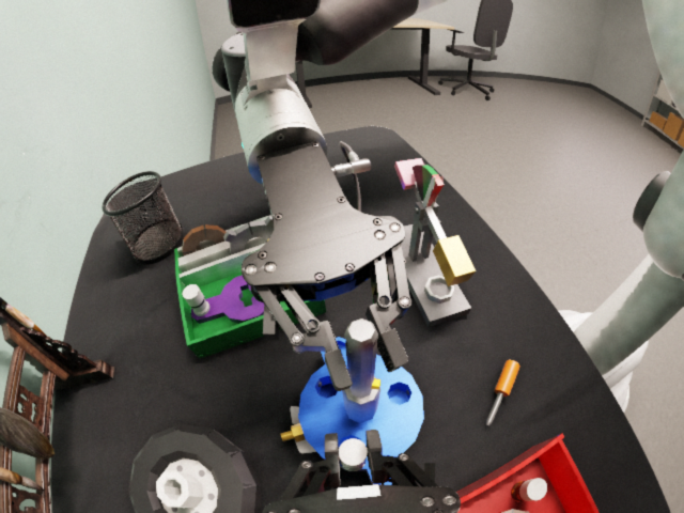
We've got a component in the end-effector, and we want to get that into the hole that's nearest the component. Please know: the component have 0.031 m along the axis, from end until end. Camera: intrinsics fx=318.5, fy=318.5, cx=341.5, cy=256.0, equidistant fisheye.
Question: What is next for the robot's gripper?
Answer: Tilt the component's upper end 3° down in the image, pivoting on its lower end. Shift the component 2 mm left and 11 mm up in the image. Then slide it straight in.
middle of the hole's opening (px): (350, 447)
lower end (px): (353, 459)
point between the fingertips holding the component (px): (352, 442)
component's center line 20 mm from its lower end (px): (353, 455)
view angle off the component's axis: 9°
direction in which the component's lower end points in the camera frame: [0.04, 0.72, 0.70]
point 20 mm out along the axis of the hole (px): (349, 443)
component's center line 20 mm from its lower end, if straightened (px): (352, 456)
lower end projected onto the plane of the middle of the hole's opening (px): (353, 461)
